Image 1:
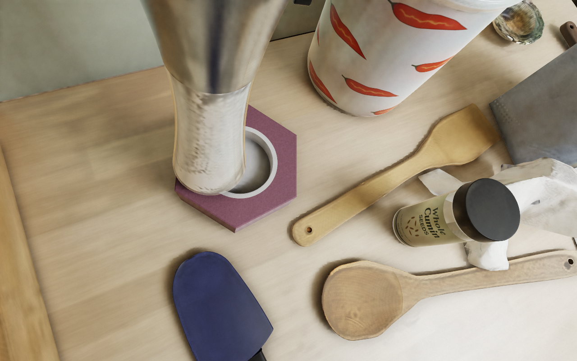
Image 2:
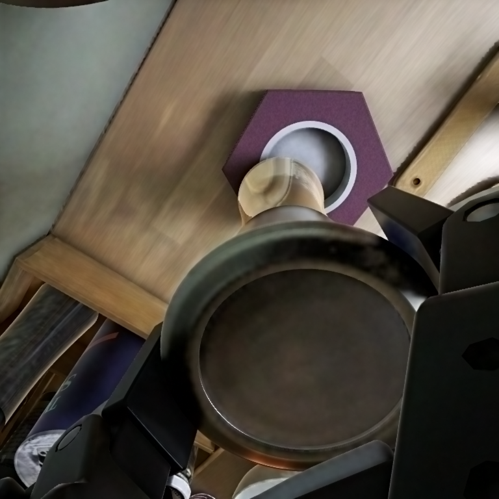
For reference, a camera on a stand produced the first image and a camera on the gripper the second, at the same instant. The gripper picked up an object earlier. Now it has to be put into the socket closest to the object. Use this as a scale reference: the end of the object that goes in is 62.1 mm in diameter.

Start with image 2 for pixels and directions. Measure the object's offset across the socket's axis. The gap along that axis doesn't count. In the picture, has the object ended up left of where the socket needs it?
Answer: Yes

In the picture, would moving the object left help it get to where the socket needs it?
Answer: No

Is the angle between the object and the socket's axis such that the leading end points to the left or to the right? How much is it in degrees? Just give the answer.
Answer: 1.4° left

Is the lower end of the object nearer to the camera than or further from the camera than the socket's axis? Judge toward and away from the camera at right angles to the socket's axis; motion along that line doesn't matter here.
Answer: further

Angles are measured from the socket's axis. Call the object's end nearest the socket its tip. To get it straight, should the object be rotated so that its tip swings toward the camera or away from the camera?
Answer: Toward the camera
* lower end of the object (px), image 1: (210, 162)
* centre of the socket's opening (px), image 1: (239, 160)
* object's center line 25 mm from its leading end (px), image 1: (210, 149)
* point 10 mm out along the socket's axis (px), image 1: (240, 157)
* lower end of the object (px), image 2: (280, 200)
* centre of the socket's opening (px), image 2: (307, 172)
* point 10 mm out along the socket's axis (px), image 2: (308, 175)
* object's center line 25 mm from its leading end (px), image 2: (281, 207)
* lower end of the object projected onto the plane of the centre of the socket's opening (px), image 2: (280, 196)
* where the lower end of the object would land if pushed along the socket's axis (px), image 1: (211, 165)

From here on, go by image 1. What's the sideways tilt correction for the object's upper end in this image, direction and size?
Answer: Left, 3.1°

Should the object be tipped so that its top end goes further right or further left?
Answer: left
